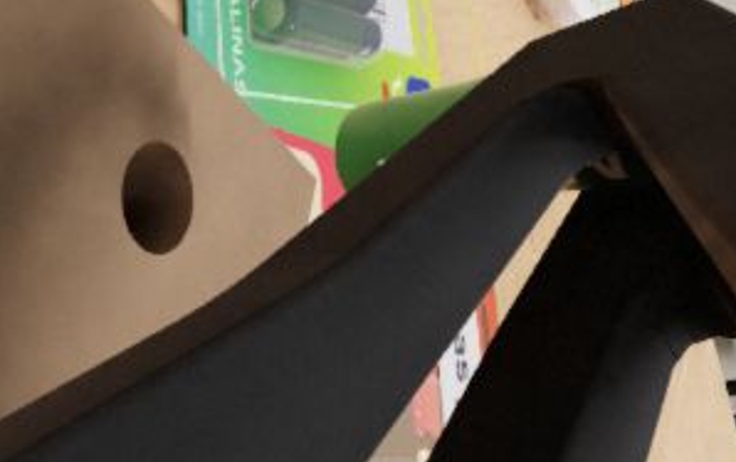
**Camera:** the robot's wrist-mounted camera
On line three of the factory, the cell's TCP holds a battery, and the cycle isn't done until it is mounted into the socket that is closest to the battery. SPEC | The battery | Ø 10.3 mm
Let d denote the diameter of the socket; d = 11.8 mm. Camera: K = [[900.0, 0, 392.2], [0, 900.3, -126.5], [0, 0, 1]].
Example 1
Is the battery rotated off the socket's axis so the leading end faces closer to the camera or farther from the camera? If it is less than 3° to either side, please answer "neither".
farther
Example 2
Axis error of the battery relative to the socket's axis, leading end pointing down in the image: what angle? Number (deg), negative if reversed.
-1
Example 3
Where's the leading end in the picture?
(369, 157)
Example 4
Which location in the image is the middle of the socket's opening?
(159, 196)
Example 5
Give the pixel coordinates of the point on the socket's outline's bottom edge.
(164, 254)
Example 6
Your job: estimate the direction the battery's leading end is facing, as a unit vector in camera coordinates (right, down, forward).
[-0.72, 0.31, 0.62]
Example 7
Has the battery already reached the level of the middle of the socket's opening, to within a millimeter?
no
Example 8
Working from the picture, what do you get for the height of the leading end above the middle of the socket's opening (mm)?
26.3
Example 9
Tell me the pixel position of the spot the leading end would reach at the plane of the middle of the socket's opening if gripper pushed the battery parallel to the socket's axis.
(158, 195)
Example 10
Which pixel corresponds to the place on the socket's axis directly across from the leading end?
(370, 158)
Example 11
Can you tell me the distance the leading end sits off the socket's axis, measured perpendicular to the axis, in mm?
0.2
